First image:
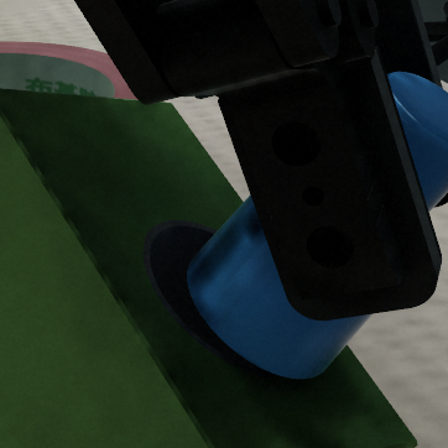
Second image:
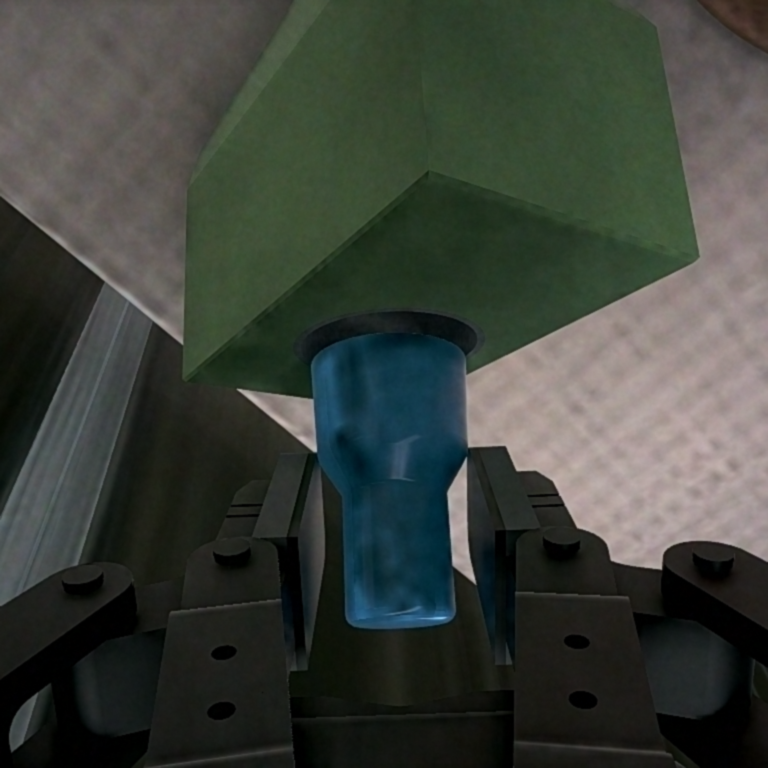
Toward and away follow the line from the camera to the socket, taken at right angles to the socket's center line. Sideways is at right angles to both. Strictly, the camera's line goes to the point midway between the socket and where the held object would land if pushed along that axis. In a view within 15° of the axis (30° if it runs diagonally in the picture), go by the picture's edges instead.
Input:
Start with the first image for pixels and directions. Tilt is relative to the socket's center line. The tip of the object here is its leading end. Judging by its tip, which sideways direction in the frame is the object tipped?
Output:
Right
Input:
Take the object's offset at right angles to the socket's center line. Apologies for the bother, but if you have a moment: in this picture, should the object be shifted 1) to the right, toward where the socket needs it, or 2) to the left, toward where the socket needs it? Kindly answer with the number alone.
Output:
2
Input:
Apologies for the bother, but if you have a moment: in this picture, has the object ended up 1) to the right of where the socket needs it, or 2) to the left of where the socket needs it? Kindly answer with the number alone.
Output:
1
